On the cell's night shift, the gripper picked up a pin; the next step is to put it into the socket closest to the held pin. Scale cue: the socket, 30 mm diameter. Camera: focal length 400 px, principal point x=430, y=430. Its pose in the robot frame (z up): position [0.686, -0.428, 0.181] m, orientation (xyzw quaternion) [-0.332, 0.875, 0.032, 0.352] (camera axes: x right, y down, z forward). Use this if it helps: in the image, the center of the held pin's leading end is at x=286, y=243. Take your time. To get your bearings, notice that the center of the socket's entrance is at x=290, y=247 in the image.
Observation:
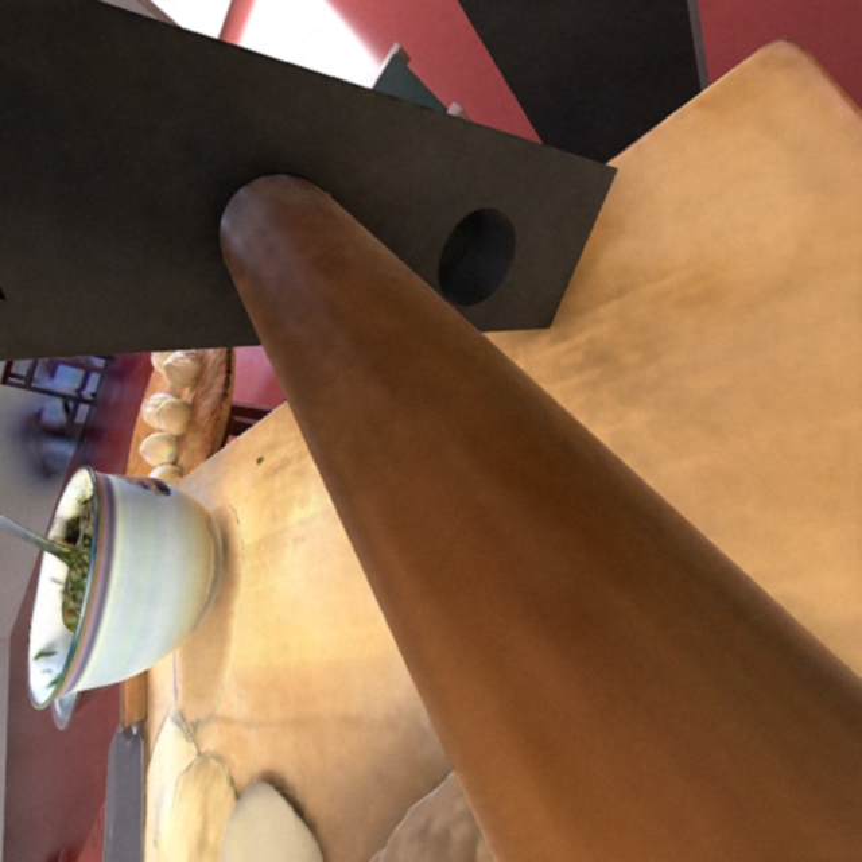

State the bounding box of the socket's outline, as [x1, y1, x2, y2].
[218, 172, 349, 308]
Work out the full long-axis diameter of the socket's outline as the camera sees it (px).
138
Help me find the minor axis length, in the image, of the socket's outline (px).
128
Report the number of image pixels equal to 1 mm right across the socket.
4.3
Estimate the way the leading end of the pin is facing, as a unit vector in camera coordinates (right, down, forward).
[-0.49, -0.65, 0.58]
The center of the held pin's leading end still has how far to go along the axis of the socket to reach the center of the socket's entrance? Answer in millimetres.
3 mm
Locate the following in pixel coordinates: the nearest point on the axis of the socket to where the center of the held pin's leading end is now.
x=294, y=251
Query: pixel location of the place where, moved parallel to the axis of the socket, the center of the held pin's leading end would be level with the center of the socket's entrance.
x=282, y=238
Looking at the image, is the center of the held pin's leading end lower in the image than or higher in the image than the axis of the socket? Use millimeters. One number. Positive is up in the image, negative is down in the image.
2
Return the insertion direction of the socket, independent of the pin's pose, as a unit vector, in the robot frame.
[1.00, 0.00, 0.00]
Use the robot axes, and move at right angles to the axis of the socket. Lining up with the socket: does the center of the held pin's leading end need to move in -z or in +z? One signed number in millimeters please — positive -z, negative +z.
2
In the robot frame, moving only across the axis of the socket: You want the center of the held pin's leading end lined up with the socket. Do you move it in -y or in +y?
+y
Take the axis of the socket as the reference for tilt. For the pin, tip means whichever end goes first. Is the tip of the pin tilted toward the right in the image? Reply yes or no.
yes
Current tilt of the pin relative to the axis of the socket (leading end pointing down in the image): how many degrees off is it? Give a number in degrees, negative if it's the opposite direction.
-3
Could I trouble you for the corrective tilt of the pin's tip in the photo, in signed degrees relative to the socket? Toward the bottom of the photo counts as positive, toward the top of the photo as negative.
+3°
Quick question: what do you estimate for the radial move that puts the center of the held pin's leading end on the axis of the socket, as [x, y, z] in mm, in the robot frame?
[0.0, 0.8, -2.4]
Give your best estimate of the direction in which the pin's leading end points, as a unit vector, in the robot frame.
[1.00, -0.07, -0.01]
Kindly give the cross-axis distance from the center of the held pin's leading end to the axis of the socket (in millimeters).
2
